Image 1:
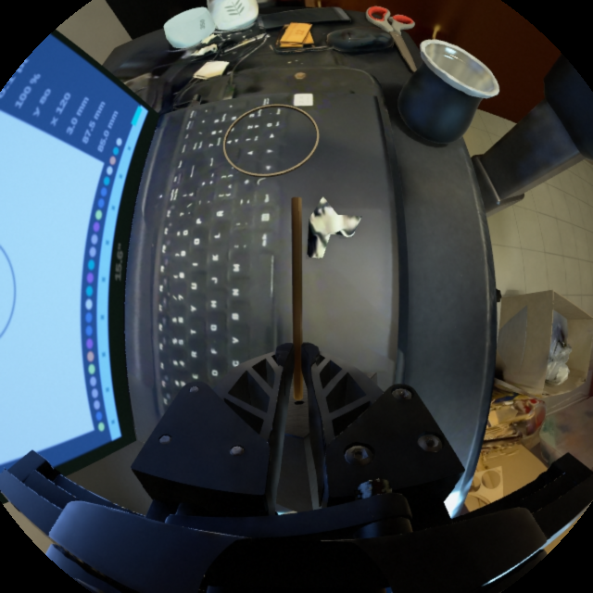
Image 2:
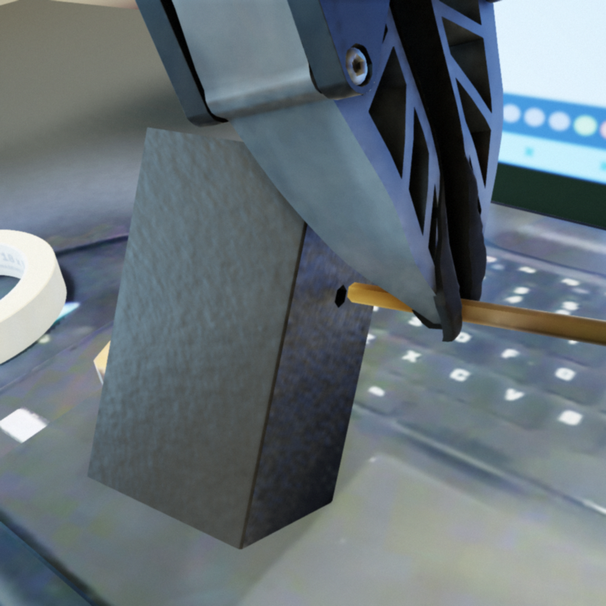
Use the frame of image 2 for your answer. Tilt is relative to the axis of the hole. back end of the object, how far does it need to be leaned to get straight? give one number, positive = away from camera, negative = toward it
+11°
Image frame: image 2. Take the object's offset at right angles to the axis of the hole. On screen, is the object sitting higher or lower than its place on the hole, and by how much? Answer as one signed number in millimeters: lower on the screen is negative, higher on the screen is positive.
+1.7 mm
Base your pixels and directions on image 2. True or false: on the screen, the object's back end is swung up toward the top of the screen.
True
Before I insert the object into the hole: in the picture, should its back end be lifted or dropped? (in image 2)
Dropped
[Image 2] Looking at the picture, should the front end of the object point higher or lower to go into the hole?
higher
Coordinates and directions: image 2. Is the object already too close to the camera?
Yes
